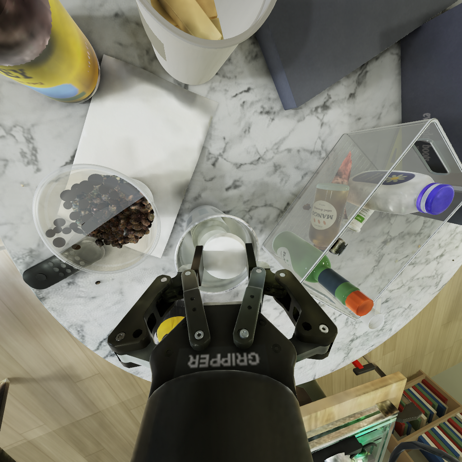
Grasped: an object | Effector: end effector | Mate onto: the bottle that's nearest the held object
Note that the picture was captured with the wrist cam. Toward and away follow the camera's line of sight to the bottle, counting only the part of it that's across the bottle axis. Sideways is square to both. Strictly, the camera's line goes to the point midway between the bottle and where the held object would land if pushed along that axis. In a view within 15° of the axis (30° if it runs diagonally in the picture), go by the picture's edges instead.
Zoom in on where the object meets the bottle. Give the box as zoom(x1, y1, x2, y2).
zoom(170, 200, 270, 300)
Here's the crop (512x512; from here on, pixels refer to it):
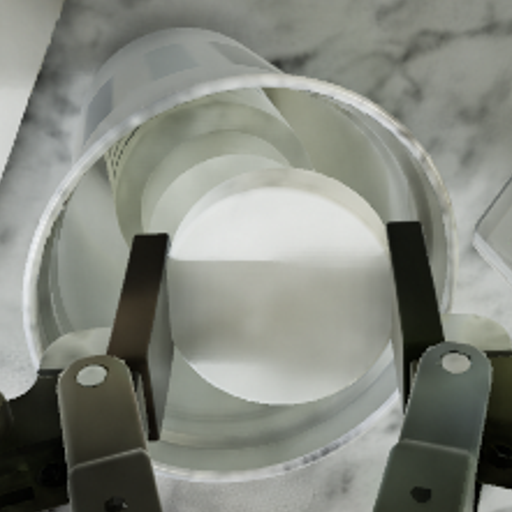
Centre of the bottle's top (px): [234, 234]
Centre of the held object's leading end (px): [282, 274]
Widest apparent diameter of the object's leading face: 228 px
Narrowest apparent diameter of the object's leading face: 208 px
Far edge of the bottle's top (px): [267, 301]
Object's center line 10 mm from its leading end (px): [280, 295]
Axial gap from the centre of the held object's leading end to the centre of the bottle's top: 34 mm
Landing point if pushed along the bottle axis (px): [250, 212]
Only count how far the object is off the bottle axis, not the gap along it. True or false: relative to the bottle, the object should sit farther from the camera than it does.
True
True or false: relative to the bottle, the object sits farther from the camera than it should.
False
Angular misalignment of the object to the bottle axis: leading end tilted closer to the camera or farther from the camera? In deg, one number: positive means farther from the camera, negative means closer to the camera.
9
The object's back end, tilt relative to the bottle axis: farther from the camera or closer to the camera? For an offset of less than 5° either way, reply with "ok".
Closer
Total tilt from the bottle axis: 15°
